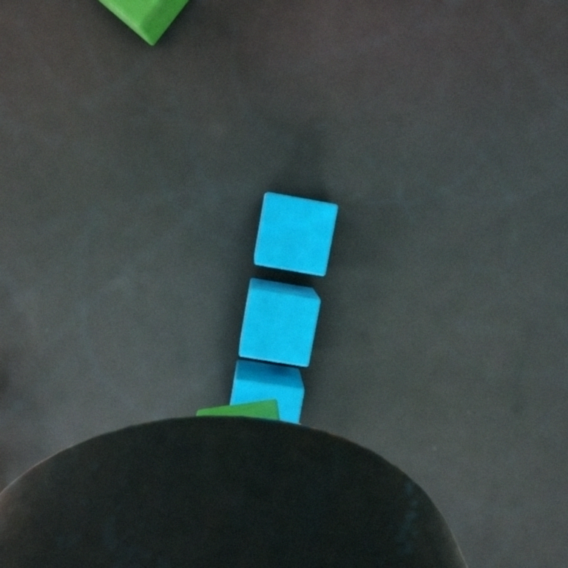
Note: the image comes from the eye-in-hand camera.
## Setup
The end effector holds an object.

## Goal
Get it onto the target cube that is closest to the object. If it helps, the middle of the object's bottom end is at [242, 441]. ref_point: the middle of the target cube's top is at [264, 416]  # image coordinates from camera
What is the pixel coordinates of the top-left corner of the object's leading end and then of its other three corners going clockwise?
[196, 409], [276, 397], [287, 472], [209, 484]
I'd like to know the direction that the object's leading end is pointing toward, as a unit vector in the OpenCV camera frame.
[-0.05, -0.13, 0.99]
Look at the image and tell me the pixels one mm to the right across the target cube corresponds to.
2.3
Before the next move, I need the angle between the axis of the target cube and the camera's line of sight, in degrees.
22°
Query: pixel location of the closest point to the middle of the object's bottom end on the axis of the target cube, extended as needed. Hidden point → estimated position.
[266, 447]
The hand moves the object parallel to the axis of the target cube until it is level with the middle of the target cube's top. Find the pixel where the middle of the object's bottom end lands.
[244, 411]
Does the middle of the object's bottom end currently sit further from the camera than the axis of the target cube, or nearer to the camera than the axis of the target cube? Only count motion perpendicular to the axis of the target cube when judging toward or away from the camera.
Nearer
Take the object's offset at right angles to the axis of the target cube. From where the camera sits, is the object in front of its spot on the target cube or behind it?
in front
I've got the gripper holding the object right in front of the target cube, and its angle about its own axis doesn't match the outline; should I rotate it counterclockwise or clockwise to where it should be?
Rotate it 17° clockwise.
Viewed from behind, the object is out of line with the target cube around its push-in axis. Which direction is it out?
Counterclockwise
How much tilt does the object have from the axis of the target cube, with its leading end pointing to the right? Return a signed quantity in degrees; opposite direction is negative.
0
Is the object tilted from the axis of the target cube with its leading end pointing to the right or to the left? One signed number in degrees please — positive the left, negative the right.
0
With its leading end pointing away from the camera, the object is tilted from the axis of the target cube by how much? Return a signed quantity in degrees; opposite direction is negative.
+1
